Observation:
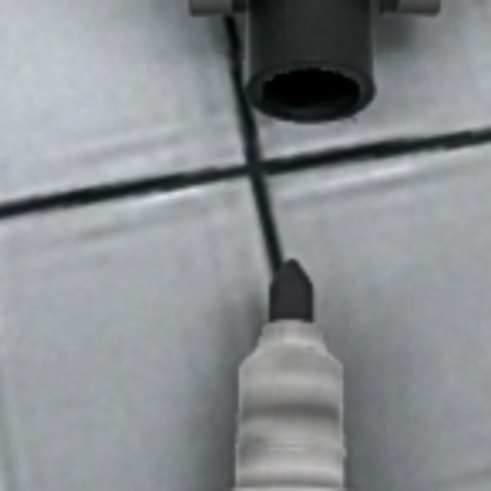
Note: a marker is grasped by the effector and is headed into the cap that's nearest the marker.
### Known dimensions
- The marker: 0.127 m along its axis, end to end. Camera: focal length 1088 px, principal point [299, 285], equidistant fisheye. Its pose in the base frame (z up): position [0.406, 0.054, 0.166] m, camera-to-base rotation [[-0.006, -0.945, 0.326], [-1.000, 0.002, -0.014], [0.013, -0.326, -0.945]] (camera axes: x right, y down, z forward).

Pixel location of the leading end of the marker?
[291, 260]
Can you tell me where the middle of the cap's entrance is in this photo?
[310, 94]
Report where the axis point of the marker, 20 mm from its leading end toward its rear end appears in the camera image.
[290, 440]
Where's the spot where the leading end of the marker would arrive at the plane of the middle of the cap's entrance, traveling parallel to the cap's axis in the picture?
[291, 85]
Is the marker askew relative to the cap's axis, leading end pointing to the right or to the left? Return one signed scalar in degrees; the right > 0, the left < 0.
+1
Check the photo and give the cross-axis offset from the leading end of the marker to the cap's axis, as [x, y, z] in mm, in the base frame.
[0.0, -2.3, -2.2]
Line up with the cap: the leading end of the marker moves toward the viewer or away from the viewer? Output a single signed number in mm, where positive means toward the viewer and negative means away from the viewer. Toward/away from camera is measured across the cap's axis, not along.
-2.3
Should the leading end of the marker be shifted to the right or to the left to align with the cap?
Right
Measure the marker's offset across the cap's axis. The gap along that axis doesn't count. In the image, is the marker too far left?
Yes
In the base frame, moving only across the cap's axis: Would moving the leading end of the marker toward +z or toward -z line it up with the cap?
-z
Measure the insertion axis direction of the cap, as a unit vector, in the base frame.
[1.00, 0.00, 0.00]
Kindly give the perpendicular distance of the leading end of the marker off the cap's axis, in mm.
3.2 mm
